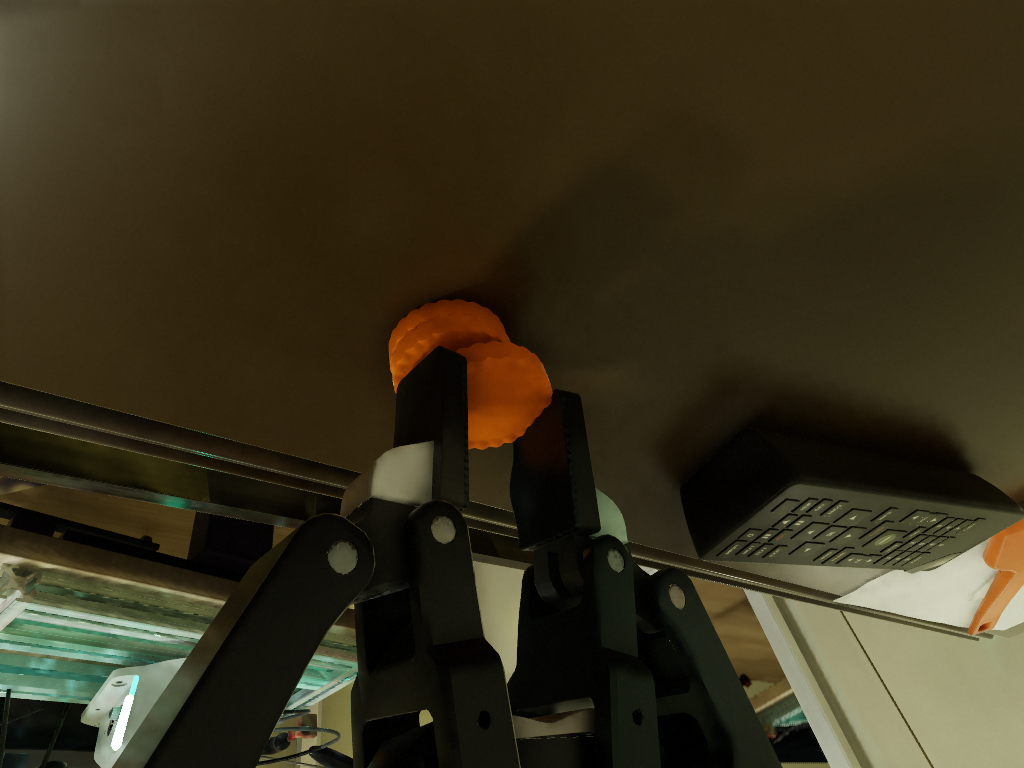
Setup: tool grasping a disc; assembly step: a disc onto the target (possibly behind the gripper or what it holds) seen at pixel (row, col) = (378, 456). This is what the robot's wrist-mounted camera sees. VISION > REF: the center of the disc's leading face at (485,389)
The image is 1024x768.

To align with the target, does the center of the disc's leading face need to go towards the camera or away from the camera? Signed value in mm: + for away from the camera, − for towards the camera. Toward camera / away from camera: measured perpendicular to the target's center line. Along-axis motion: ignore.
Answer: -1.9
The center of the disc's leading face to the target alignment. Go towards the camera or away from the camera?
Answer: towards
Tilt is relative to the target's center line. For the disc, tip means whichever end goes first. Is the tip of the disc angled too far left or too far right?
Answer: Too far left
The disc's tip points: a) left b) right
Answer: a
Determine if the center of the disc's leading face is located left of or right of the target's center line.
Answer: right
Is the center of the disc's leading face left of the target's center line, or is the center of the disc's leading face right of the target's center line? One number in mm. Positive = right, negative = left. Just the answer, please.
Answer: +6.6
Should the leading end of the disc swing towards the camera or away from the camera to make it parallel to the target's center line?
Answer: towards
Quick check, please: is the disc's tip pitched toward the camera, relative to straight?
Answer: No
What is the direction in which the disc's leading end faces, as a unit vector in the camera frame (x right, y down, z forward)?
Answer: [-0.22, -0.68, 0.70]
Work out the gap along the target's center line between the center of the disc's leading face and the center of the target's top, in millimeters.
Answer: 3.8
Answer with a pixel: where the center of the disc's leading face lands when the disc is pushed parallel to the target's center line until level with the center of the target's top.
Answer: (482,378)
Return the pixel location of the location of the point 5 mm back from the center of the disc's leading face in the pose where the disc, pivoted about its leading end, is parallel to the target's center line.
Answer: (488,403)
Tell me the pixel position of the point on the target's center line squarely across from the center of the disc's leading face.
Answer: (458,389)
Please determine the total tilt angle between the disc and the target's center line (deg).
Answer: 2.8
